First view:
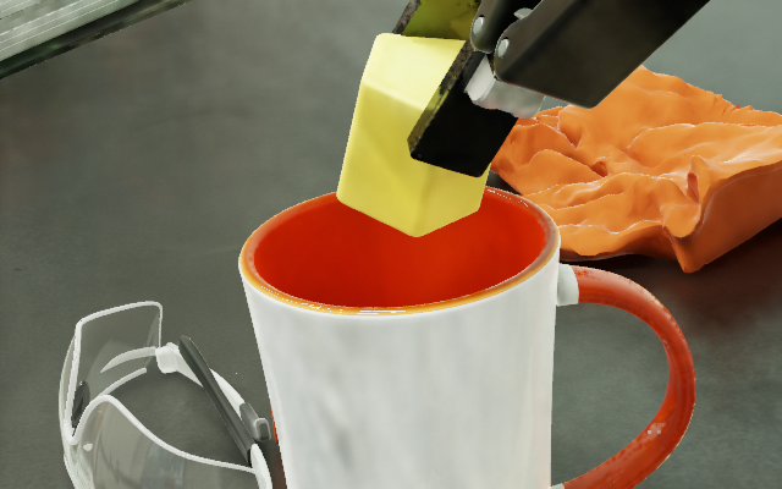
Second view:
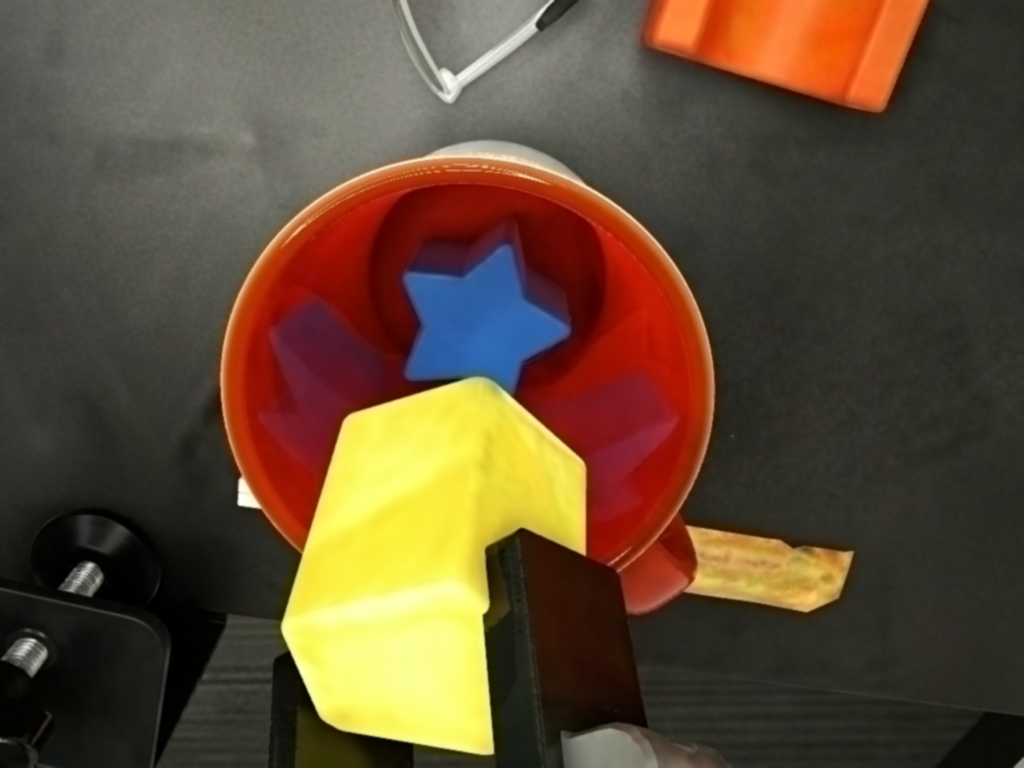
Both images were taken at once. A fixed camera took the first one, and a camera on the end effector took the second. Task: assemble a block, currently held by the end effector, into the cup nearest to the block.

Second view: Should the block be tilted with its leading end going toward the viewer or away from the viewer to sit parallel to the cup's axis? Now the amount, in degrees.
20° away
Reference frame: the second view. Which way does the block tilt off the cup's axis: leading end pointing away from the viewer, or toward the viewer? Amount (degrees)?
20° toward
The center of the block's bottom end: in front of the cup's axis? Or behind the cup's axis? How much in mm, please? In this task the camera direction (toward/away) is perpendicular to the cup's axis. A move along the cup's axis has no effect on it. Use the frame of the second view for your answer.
3.7 mm behind
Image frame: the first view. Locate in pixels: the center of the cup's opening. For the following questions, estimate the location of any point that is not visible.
[398, 241]
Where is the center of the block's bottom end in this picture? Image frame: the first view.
[405, 191]
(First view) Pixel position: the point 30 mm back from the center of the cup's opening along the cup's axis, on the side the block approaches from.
[389, 141]
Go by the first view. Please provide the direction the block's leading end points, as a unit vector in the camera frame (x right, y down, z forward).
[-0.19, 0.78, 0.60]
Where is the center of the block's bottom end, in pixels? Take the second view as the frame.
[460, 467]
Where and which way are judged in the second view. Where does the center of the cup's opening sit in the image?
[466, 410]
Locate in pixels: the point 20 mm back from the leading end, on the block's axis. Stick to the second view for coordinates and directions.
[445, 563]
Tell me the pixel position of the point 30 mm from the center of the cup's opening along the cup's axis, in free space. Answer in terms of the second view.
[454, 485]
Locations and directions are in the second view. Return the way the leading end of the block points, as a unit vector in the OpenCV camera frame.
[0.07, -0.65, 0.76]
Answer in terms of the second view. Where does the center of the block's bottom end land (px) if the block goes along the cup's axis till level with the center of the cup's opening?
[465, 429]
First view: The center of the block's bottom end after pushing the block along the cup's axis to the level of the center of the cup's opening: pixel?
[409, 243]
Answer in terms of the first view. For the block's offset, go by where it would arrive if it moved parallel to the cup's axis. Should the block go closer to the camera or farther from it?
Farther
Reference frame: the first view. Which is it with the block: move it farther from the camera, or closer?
Move it farther from the camera, 2.2 mm.
